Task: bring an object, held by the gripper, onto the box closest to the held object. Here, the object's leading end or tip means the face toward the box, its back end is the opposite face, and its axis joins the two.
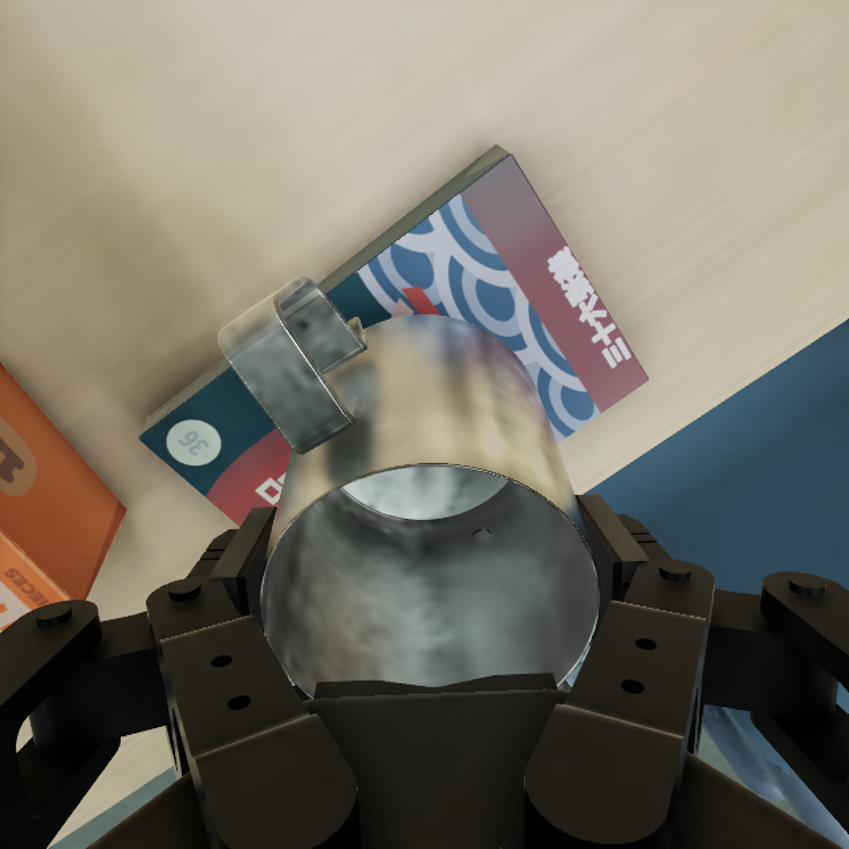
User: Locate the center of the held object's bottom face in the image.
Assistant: x=423, y=426

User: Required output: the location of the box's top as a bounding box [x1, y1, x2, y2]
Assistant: [135, 144, 650, 606]

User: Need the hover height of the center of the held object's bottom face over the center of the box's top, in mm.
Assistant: 27.3 mm

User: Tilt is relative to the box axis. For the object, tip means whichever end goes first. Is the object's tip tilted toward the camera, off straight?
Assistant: No.

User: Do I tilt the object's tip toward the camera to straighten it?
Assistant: Yes.

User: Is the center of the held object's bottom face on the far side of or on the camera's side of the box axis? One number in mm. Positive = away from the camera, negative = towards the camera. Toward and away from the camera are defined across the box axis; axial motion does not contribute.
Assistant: -6.5

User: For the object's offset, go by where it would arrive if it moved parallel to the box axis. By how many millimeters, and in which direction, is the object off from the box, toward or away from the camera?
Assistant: 6.5 mm toward the camera

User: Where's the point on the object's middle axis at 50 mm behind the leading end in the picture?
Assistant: x=426, y=520

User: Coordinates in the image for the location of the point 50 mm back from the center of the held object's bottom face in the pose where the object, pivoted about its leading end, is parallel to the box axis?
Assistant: x=465, y=526

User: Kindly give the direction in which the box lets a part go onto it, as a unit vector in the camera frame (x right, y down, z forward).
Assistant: [-0.19, -0.45, 0.87]

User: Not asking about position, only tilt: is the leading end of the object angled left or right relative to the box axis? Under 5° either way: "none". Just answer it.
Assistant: Right

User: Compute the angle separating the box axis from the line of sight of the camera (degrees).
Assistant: 27°

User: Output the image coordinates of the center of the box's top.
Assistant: x=409, y=408

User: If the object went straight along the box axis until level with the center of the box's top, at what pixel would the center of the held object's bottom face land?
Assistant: x=407, y=389
